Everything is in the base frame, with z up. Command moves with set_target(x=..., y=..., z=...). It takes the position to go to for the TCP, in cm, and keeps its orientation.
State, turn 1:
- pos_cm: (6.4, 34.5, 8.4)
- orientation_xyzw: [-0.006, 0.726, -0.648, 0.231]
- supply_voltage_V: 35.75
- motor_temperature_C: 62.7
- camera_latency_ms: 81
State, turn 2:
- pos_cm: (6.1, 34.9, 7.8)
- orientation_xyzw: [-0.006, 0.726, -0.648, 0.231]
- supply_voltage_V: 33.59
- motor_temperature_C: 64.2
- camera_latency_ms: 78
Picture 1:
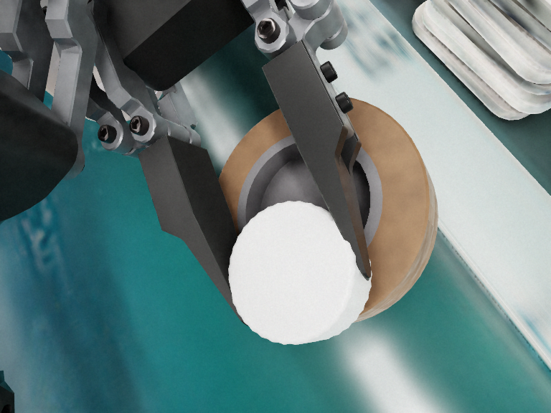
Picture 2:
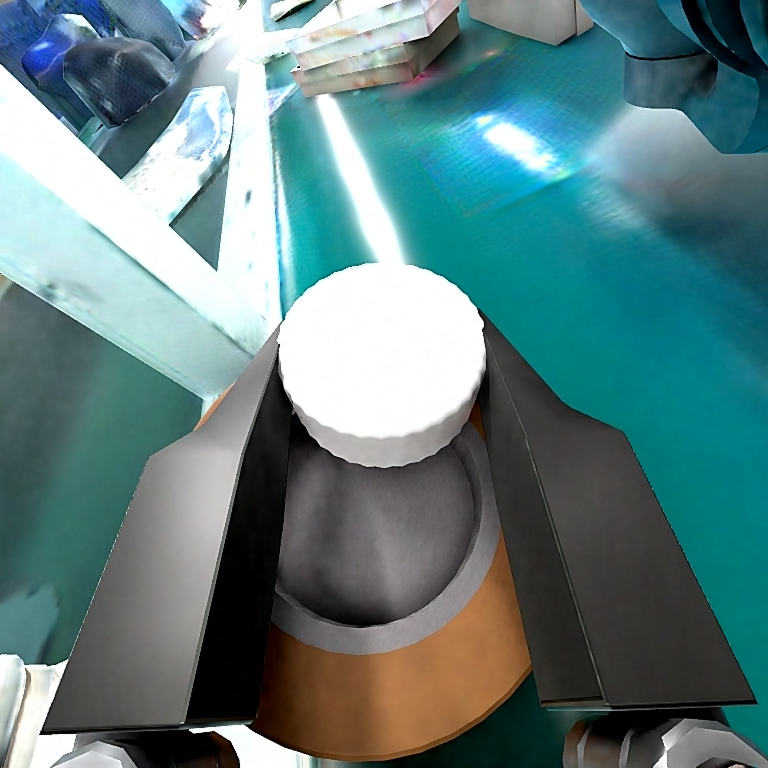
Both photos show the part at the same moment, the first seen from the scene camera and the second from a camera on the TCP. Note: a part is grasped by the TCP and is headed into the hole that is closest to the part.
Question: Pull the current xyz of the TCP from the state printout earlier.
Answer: (6.1, 34.9, 7.8)
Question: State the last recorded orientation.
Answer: [-0.006, 0.726, -0.648, 0.231]
